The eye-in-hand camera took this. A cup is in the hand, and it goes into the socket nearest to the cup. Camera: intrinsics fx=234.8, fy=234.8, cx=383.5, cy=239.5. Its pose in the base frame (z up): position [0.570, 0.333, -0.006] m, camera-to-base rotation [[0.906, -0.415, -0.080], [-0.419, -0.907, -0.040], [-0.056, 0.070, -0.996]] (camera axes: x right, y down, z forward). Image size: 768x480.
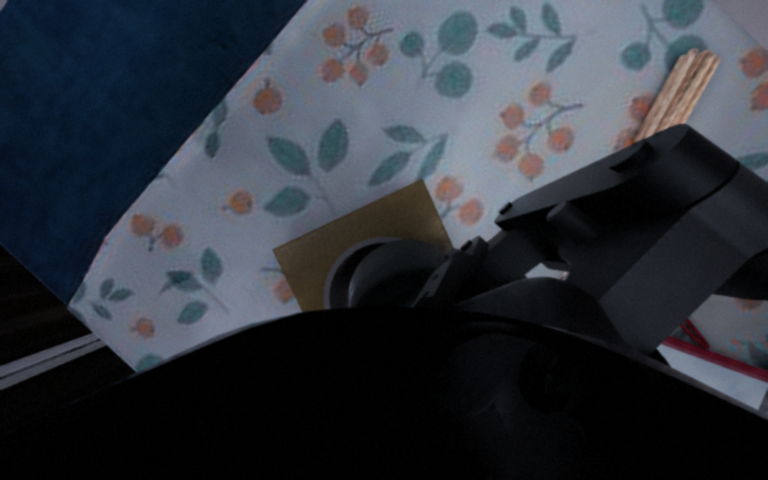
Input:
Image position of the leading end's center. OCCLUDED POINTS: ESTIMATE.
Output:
(407, 297)
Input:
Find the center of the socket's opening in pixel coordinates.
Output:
(385, 299)
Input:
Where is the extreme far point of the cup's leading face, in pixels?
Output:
(405, 351)
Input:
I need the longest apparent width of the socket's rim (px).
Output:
114 px
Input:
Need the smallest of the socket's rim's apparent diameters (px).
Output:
110 px
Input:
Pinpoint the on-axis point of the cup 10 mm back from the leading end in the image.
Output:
(409, 303)
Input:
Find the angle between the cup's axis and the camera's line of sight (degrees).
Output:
23 degrees
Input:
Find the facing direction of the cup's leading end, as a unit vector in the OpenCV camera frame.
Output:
[-0.02, -0.14, 0.99]
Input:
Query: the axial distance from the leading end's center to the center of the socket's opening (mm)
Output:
5 mm
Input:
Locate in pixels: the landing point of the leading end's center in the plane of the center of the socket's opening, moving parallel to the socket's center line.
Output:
(406, 294)
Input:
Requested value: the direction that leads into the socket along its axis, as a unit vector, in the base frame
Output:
[0.00, 0.00, -1.00]
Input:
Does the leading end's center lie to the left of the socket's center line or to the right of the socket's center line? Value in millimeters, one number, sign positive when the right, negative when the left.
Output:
15
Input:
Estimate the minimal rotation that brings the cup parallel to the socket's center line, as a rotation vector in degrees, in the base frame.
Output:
[-6, -2, 0]
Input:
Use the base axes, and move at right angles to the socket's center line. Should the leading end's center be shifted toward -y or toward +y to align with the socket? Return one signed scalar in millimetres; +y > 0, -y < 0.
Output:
3
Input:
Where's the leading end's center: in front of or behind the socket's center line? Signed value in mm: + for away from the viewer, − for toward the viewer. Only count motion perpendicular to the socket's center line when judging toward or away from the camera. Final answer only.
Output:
-4
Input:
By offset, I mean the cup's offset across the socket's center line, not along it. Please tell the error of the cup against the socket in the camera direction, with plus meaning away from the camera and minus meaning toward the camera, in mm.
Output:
-4 mm
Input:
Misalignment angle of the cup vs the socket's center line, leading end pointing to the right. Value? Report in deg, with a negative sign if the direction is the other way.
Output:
-5
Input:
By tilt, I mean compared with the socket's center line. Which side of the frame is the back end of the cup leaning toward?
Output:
Right
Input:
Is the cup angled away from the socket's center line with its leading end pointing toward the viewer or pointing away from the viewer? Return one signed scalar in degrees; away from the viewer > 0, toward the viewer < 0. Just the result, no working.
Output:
-4
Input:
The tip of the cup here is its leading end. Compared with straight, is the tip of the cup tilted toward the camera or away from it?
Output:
The tip is tilted 4° toward the camera.
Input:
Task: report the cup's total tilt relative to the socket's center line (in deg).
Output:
6 degrees
